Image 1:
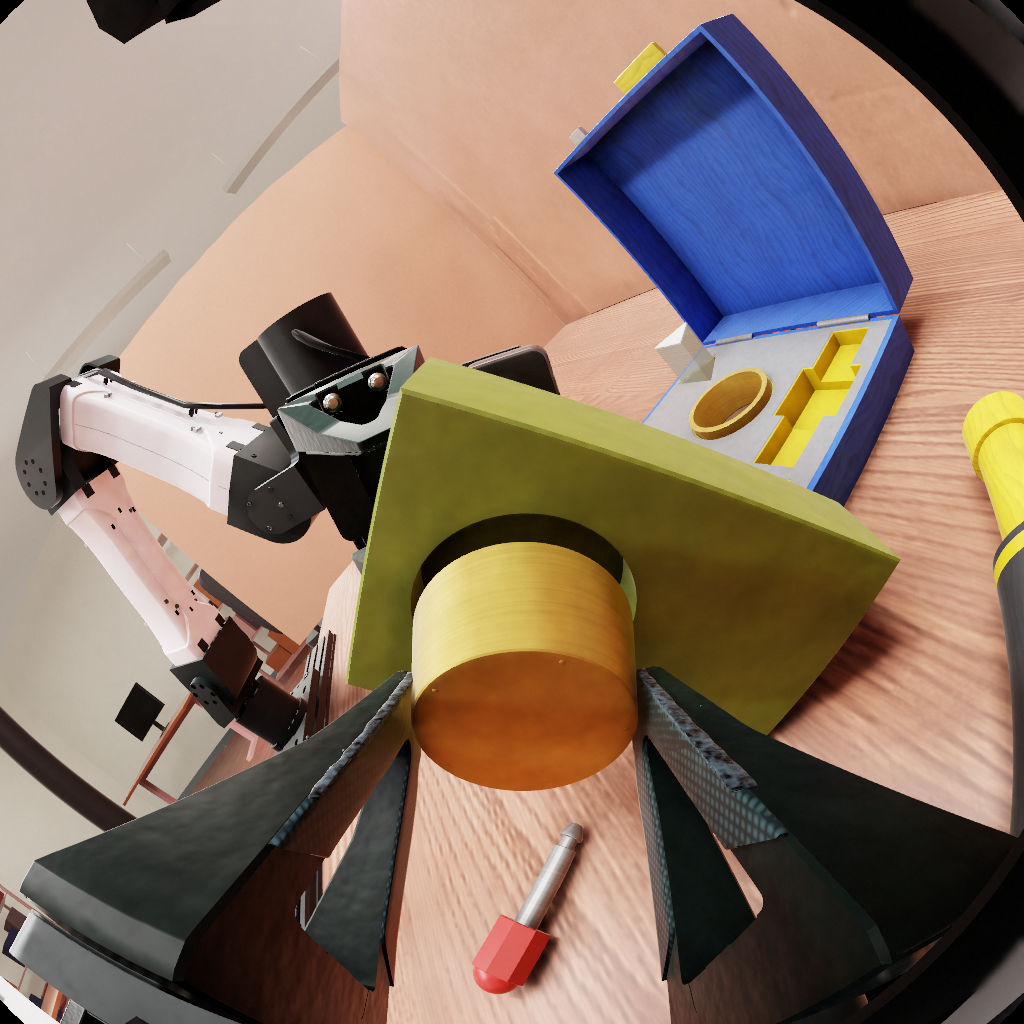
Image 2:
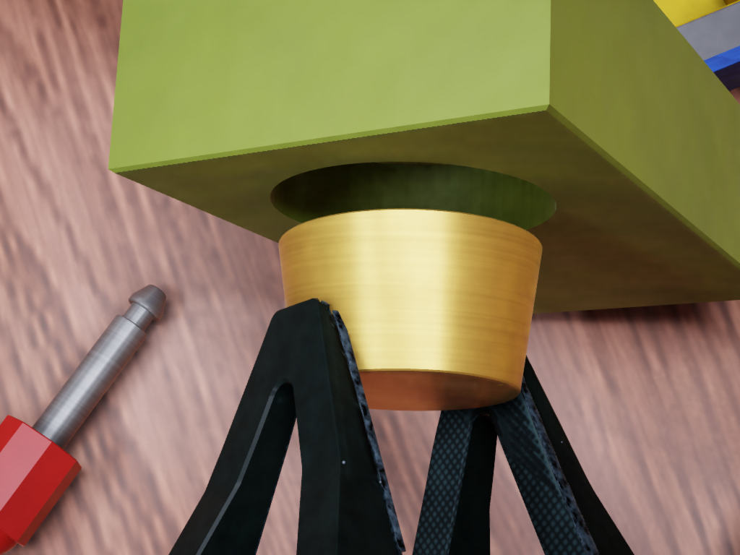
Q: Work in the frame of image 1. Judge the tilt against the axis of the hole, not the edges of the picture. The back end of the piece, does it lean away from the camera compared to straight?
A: No

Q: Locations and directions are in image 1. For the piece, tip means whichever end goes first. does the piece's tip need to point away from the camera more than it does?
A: no
